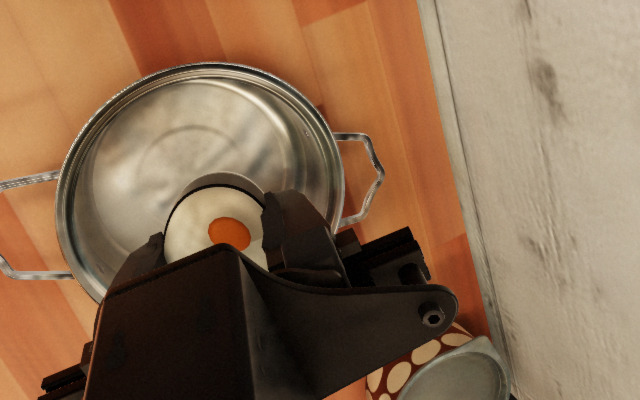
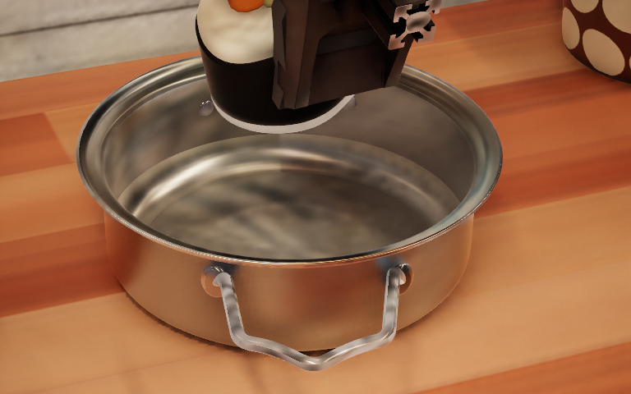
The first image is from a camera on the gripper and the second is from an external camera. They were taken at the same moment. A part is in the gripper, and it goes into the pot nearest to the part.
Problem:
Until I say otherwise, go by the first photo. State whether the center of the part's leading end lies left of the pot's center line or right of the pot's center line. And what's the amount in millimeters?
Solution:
right, 1 mm
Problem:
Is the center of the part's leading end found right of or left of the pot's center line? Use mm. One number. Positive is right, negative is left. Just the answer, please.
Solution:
1
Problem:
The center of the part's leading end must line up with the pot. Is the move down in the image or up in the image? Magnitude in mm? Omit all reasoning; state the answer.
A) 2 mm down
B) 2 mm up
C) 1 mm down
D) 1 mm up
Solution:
D
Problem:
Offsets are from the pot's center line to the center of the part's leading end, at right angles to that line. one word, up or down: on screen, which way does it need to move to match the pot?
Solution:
up
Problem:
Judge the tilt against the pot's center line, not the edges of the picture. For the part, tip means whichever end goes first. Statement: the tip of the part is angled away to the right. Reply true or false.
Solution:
true
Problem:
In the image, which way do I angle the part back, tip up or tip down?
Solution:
Tip up
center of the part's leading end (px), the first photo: (227, 228)
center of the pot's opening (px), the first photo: (211, 208)
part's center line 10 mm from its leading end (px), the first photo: (226, 237)
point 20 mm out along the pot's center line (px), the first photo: (226, 231)
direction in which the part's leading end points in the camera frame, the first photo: [-0.10, -0.23, 0.97]
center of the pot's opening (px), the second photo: (289, 144)
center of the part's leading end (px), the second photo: (292, 79)
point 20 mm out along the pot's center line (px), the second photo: (290, 68)
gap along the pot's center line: 16 mm
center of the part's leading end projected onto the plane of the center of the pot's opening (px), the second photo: (292, 141)
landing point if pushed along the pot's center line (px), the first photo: (215, 209)
